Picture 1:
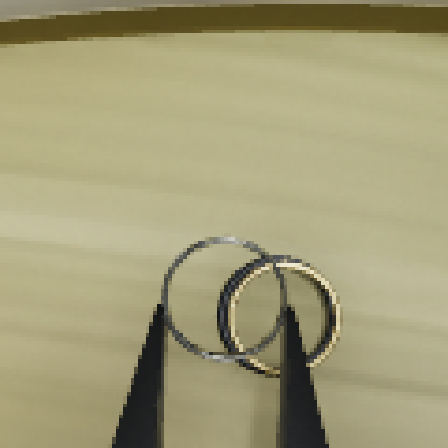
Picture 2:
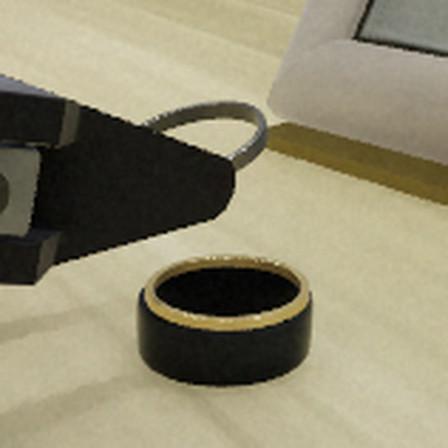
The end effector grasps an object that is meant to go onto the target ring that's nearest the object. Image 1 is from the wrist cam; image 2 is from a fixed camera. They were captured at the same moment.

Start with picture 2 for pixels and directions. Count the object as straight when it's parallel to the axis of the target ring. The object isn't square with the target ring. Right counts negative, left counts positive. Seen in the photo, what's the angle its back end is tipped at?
11.7°

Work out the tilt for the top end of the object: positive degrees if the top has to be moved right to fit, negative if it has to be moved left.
+11.7°

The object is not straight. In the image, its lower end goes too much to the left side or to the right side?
right

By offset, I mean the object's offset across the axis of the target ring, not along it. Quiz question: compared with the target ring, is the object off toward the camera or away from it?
Away from it

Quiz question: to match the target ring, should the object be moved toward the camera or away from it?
Toward it

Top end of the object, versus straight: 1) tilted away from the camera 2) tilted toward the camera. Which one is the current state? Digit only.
2

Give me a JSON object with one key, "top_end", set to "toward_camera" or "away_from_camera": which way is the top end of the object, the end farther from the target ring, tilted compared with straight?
{"top_end": "toward_camera"}

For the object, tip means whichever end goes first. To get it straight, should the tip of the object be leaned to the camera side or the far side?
Lean it 7.9° to the camera side.

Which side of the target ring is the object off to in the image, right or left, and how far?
Left, 5.0 mm

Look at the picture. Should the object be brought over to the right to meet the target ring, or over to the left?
right

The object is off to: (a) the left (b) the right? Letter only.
a
